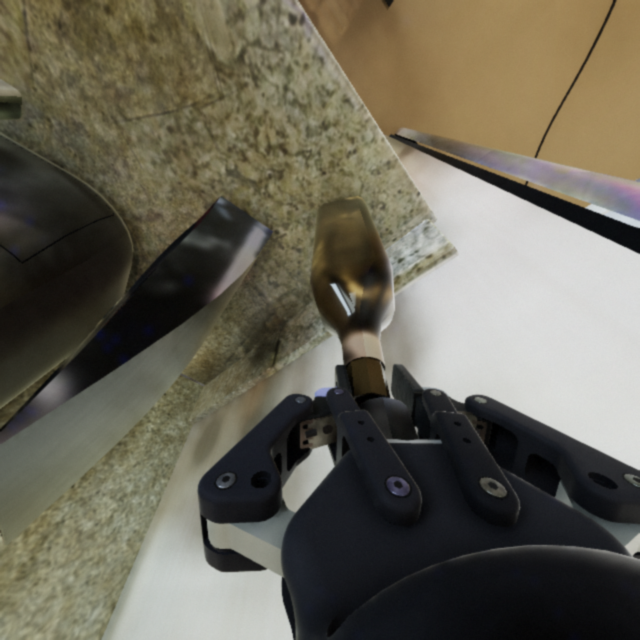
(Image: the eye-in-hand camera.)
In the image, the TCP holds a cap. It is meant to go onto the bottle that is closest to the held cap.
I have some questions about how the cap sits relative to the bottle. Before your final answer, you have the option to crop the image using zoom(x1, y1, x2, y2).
zoom(310, 350, 430, 470)
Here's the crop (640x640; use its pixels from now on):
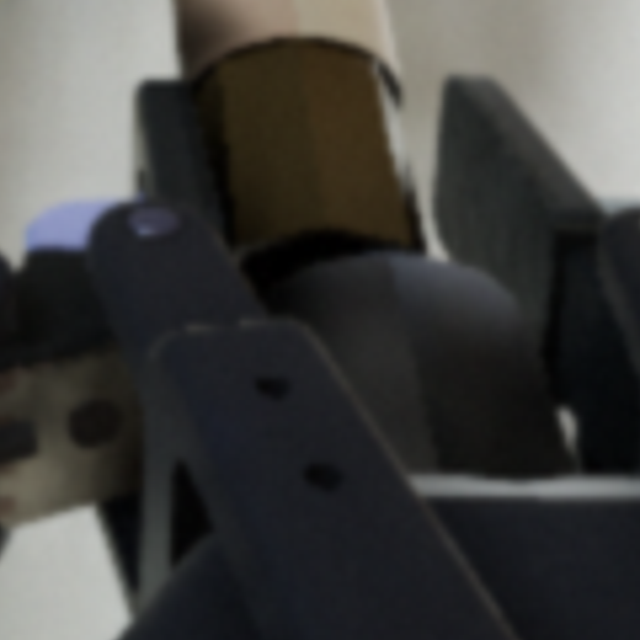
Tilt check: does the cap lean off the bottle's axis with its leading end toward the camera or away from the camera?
away
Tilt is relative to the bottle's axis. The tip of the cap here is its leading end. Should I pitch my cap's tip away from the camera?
No.
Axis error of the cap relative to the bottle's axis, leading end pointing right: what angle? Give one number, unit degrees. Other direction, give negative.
-1.7
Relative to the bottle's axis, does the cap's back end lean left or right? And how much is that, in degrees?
right, 1.7 degrees
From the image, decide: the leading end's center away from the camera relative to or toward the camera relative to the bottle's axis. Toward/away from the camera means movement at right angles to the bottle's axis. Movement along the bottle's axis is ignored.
toward
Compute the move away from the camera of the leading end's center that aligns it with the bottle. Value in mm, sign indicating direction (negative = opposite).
3.7
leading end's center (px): (372, 342)
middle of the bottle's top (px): (318, 294)
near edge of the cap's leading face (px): (358, 247)
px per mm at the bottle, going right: 9.3
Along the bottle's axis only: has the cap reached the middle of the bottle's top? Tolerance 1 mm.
no
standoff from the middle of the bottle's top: 8.1 mm
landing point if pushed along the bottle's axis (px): (360, 271)
